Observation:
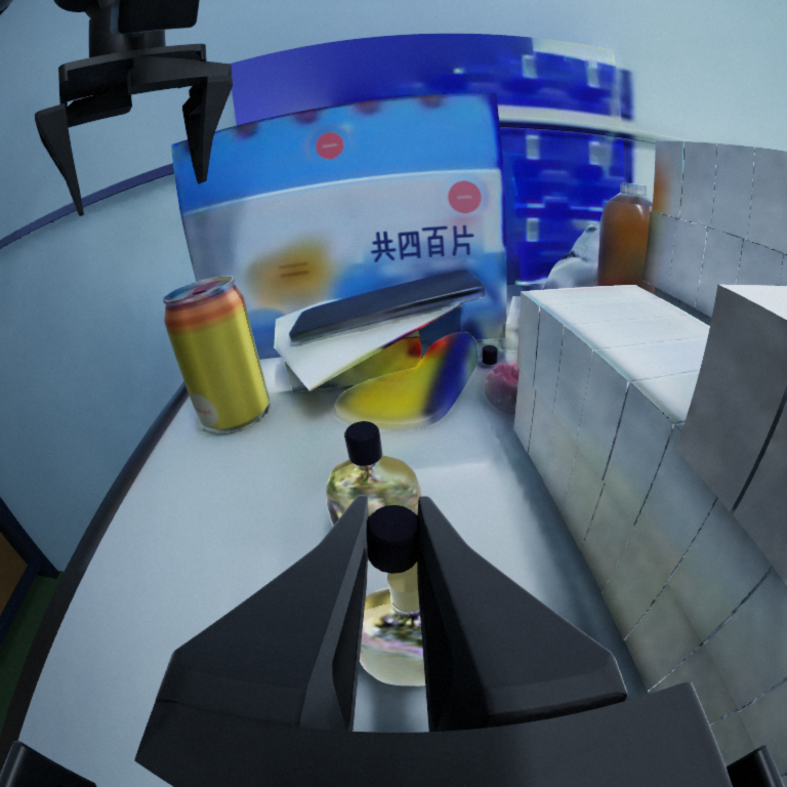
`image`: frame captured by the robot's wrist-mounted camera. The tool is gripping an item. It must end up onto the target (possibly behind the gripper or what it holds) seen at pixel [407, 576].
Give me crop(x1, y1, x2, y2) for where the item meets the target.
crop(340, 510, 450, 620)
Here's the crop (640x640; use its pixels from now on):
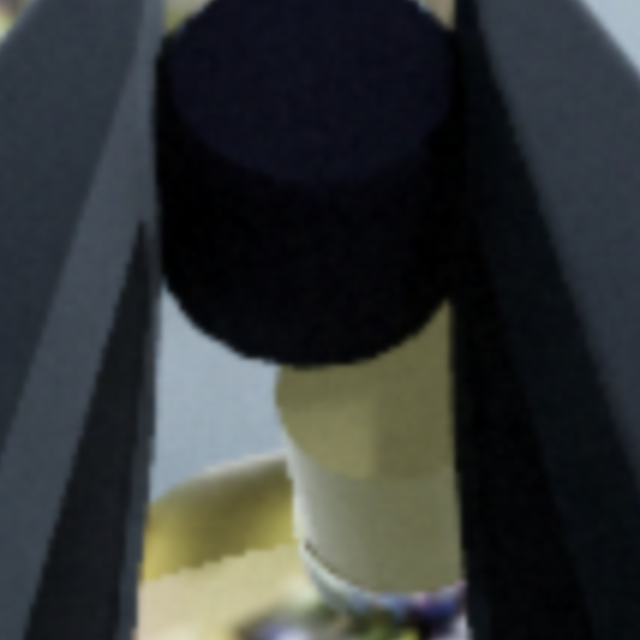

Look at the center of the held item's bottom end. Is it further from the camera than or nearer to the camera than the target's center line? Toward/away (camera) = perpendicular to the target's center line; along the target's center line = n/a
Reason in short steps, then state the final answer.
Leading end at (309, 252), target at (390, 384)
Gap along the axis ≈ 3.8 mm
Pushed straight on, it lands at (317, 295)
Its miss has a component of 98.7 px further from the camera
Scale that way ≈ 15.94 px/mm
Offset = 98.7 / 15.94 = 6.2 mm
So: further

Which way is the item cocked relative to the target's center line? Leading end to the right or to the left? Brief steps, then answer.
Leading end at (309, 252)
10 mm back along its center line: (311, 125)
If it were straight, that would be at (288, 127)
The difference has a component of 23.5 px to the right
At about 21.37 px/mm, that's 23.5 / 21.37 = 1.1 mm
Its tail end leans asin(1.1 / 10) = 6° that way, so its leading end points to the left
So: left

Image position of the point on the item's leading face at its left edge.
(157, 263)

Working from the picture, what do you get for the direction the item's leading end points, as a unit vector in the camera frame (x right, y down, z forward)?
[-0.01, 0.86, 0.51]

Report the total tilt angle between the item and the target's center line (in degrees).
6
